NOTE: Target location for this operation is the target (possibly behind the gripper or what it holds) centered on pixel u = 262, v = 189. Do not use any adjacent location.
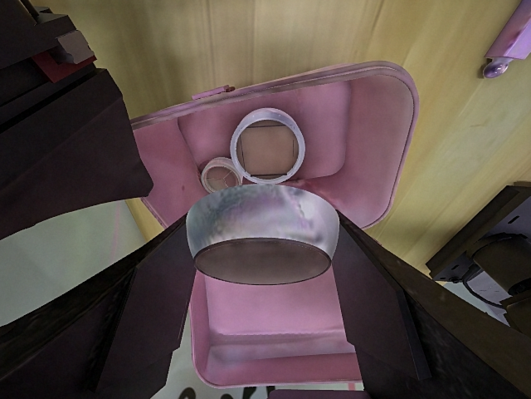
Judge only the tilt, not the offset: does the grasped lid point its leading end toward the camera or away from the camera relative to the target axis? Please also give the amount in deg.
15° toward

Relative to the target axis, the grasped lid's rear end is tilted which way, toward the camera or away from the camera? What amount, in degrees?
15° away

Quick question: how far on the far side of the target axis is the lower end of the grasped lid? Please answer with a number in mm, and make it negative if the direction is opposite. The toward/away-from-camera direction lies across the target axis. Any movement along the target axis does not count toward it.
-1.2

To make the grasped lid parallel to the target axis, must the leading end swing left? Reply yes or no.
No
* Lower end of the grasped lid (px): (262, 233)
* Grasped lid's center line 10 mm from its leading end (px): (262, 252)
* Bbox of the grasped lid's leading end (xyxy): [186, 184, 339, 259]
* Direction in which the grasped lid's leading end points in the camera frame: [0.01, -0.79, 0.62]
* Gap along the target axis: 43.2 mm
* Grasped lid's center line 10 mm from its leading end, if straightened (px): (262, 249)
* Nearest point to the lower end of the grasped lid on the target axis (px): (259, 235)
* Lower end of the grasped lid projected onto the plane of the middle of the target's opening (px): (264, 188)
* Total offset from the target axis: 2.3 mm
